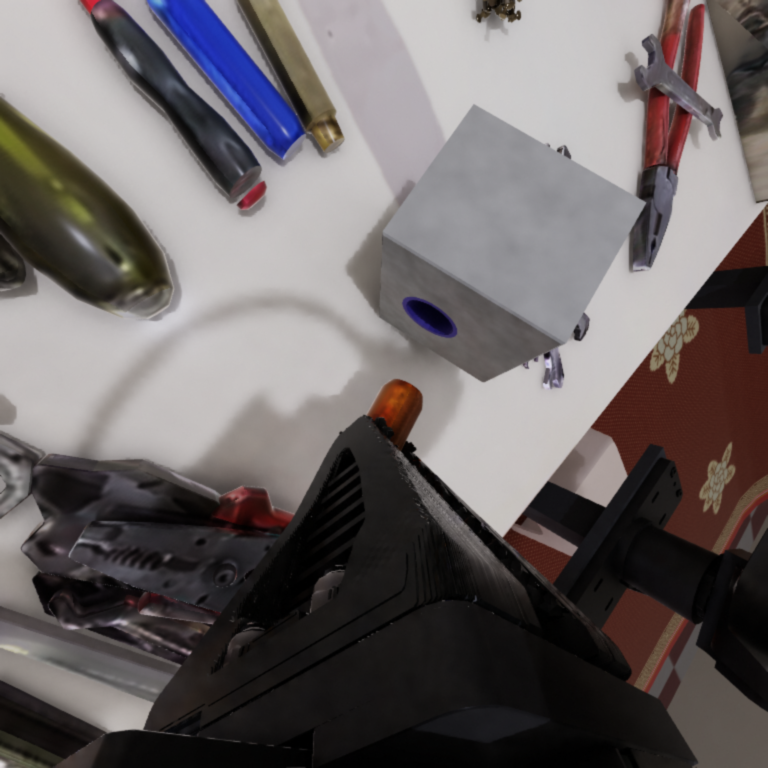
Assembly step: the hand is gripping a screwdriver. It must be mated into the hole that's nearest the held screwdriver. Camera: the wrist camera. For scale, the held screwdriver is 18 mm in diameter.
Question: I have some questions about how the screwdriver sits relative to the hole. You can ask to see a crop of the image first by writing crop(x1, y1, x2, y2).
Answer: crop(310, 280, 480, 450)
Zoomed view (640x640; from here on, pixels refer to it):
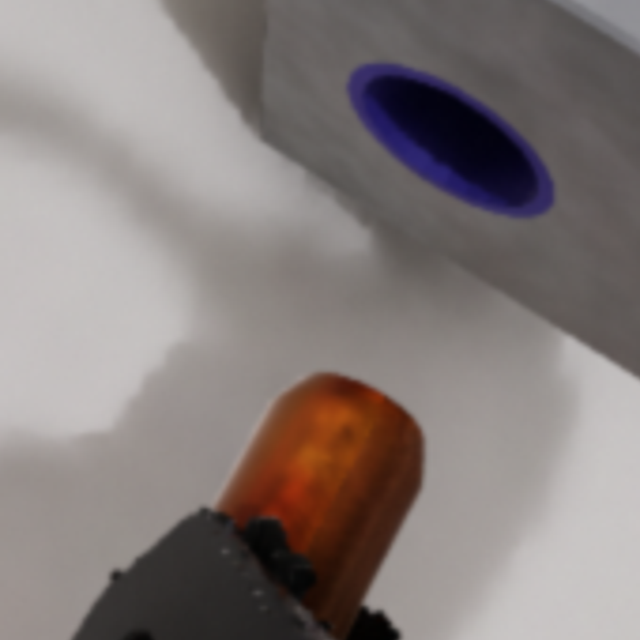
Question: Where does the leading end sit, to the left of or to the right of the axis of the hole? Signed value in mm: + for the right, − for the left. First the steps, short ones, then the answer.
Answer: Leading end at x=360, y=414, hole at x=448, y=144
Gap along the axis ≈ 32.7 mm
Pushed straight in, it lands at x=526, y=156
Its miss has a component of 71.7 px to the right
Scale that way ≈ 9.2 px/mm
Offset = 71.7 / 9.2 = 7.8 mm
=> +7.8
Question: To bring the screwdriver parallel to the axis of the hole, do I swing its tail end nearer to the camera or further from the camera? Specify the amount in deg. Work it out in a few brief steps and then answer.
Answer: If it were straight, the screwdriver would be seen about 80° from end-on
It's seen about 67° from end-on
Its tail end leans 80 - 67 = 13° nearer to the camera, so its leading end points further from the camera
=> Further, 13 deg
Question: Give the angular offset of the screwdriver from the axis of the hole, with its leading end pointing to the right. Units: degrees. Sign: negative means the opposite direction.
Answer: -4
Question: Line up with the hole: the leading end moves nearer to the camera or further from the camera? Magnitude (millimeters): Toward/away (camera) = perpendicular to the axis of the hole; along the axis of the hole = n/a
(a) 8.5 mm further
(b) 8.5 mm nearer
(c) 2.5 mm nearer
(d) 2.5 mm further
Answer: a
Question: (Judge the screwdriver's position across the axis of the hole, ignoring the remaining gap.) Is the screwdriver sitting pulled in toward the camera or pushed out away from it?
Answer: Pulled in toward the camera, 8.5 mm.
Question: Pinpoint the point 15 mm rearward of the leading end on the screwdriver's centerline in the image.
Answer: x=294, y=540
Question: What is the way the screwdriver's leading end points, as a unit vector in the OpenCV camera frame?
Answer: [0.45, -0.81, 0.38]
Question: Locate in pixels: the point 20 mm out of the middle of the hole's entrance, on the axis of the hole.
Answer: x=353, y=289
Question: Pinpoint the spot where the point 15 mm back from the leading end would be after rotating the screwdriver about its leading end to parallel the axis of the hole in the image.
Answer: x=280, y=539
